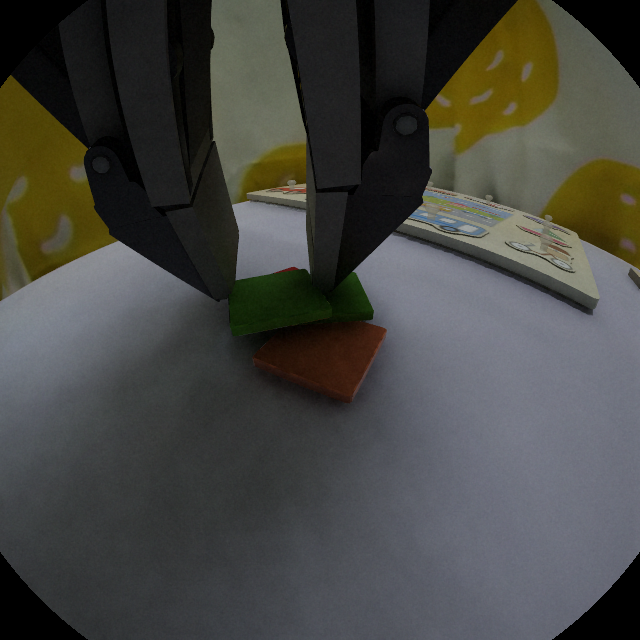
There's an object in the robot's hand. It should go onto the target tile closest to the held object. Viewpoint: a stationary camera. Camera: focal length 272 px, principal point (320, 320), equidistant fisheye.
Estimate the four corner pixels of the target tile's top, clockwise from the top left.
(281, 275), (355, 271), (375, 311), (278, 317)

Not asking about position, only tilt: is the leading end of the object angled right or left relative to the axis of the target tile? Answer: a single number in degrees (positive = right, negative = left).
0

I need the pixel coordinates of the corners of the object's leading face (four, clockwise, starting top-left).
(229, 289), (306, 276), (332, 317), (232, 338)

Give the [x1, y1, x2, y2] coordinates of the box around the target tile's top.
[278, 271, 375, 317]

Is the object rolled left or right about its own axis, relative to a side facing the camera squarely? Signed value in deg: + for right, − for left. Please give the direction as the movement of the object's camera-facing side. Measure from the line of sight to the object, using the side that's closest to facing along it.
6

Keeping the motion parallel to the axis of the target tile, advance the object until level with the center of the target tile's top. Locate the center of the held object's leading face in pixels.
(274, 302)

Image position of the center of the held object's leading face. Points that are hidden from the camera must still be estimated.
(274, 302)

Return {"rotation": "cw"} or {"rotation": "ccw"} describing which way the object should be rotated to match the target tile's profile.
{"rotation": "cw"}

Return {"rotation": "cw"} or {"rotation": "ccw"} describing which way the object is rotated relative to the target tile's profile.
{"rotation": "ccw"}

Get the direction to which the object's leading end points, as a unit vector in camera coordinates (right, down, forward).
[0.02, 0.82, 0.58]

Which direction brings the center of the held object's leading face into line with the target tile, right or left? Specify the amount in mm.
14.2 mm right

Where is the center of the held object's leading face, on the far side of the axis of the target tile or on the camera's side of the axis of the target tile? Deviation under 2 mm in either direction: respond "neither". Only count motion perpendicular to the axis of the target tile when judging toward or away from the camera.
camera's side

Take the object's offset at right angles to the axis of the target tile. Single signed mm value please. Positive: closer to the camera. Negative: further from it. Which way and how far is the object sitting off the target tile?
5.2

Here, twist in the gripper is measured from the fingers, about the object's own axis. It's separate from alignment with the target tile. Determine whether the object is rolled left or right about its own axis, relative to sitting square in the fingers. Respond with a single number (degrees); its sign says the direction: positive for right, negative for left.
12

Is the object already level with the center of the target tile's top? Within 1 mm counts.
yes

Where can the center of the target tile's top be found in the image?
(322, 290)

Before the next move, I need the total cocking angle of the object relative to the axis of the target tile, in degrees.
0
